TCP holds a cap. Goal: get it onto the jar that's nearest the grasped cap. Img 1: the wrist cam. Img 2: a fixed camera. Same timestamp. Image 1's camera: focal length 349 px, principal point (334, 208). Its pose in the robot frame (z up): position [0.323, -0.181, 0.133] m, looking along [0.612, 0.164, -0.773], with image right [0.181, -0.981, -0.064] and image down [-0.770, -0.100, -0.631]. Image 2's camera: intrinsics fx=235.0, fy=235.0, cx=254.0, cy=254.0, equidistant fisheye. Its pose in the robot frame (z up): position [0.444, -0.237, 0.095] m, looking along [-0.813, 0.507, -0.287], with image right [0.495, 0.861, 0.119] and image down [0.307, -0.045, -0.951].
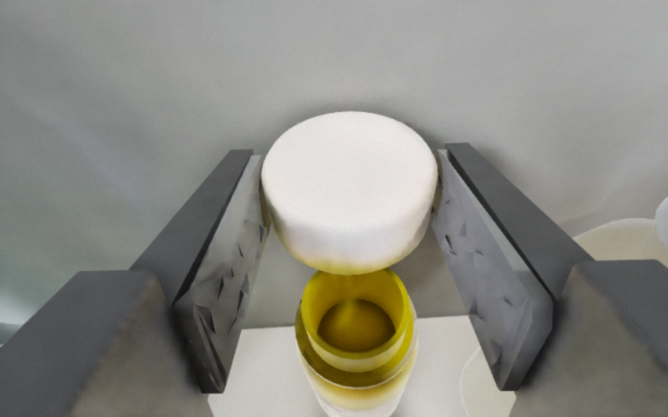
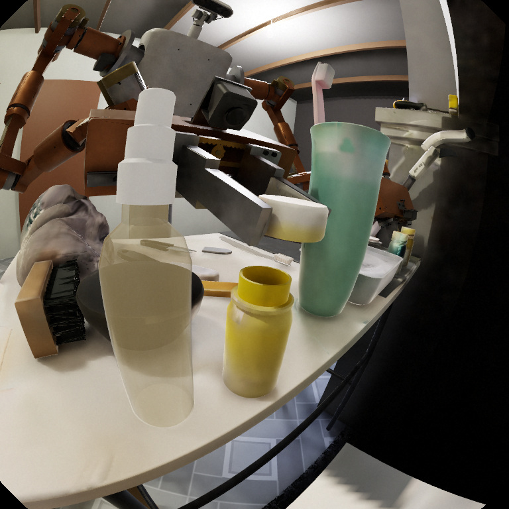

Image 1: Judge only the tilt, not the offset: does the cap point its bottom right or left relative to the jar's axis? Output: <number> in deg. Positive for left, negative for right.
1
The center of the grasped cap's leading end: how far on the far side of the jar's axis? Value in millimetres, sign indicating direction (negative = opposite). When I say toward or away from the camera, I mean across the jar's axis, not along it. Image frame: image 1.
9.4
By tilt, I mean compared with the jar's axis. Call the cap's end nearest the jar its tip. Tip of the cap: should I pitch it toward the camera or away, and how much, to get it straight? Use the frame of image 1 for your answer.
Away, 2°
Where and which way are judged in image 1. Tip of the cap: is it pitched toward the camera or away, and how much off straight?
Toward, 2°
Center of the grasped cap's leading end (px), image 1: (349, 210)
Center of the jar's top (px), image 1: (354, 302)
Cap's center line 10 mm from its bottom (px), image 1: (348, 174)
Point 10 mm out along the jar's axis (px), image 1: (353, 283)
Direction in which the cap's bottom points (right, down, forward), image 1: [0.04, 0.66, 0.75]
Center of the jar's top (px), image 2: (265, 275)
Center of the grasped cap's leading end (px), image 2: (288, 231)
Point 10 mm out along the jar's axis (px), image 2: (268, 255)
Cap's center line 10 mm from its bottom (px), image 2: (291, 209)
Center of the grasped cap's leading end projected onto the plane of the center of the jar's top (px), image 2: (279, 281)
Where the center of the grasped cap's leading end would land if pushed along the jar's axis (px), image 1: (352, 268)
